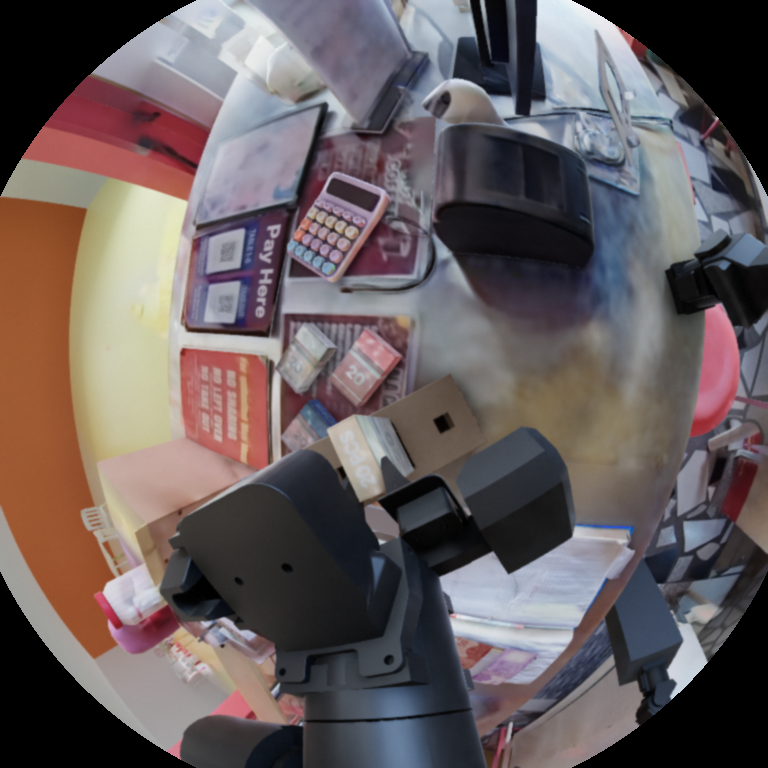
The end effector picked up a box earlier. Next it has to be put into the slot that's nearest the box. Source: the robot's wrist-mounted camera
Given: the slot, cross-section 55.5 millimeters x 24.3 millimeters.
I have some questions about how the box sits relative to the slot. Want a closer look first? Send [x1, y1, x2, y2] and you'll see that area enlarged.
[340, 390, 450, 500]
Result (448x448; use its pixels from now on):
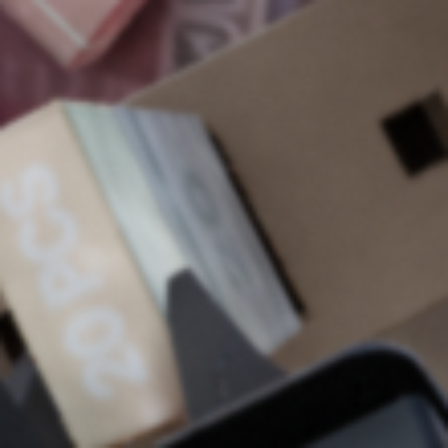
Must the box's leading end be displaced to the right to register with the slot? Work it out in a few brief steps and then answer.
Leading end at x=205, y=242, slot at x=218, y=242
Gap along the axis ≈ 24.9 mm
Pushed straight in, it lands at x=208, y=242
Its miss has a component of 10.2 px to the left
Scale that way ≈ 4.05 px/mm
Offset = 10.2 / 4.05 = 2.5 mm
Final answer: Yes
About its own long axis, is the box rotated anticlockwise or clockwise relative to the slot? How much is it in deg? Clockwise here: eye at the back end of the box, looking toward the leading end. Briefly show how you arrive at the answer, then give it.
Across its leading end, its midline runs from x=154, y=136 to x=258, y=350
Matched to the slot, that would run from x=152, y=137 to x=259, y=349
So it's rolled about 1° clockwise
Final answer: Clockwise, 1°
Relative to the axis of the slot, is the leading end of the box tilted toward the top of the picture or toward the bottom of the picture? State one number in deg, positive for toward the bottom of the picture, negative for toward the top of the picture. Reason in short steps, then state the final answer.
Leading end at x=205, y=242
50 mm back along its center line: x=137, y=262
If it were straight, that would be at x=198, y=244
The difference has a component of 18.3 px toward the bottom of the picture
At about 5.33 px/mm, that's 18.3 / 5.33 = 3.4 mm
Its back end leans asin(3.4 / 50) = 4° that way, so its leading end points toward the top of the picture
Final answer: -4
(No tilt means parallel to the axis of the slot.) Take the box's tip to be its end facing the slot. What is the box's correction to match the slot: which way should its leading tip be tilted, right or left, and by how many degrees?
Left, 13 degrees
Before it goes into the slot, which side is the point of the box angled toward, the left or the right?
It's angled toward the right.
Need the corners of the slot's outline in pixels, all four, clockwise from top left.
x=124, y=165, x=210, y=121, x=313, y=318, x=225, y=363
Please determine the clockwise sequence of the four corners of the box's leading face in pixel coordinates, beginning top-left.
x=111, y=158, x=197, y=113, x=303, y=328, x=213, y=370
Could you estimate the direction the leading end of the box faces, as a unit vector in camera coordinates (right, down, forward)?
[0.28, 0.14, 0.95]
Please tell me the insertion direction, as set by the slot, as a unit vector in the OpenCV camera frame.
[0.05, 0.21, 0.98]
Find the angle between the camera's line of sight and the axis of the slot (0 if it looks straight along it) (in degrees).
1°
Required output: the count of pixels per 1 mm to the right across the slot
4.0
